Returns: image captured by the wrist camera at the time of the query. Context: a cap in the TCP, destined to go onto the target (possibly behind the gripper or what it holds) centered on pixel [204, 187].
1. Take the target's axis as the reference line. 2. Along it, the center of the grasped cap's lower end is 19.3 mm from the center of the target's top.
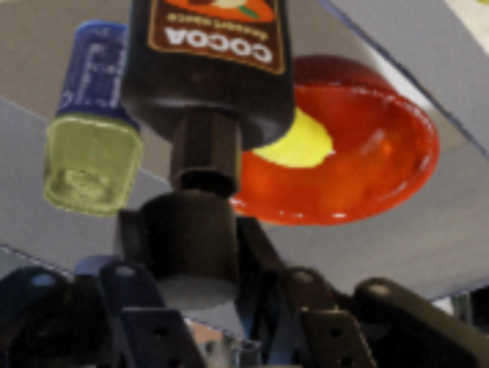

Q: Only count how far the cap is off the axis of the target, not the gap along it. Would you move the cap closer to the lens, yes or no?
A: No
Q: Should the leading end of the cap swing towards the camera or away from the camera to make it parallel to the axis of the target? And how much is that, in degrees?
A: 0°
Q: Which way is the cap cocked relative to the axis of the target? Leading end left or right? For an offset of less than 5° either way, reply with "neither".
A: left
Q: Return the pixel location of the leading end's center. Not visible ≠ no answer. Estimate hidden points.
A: [185, 215]
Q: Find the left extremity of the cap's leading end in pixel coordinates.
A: [135, 216]
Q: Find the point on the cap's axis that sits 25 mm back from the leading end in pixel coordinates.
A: [187, 292]
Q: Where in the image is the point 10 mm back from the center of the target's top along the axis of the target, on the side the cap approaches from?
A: [203, 212]
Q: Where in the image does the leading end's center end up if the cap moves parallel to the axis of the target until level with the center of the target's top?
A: [189, 163]
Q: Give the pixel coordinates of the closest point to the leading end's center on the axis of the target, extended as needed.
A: [201, 237]
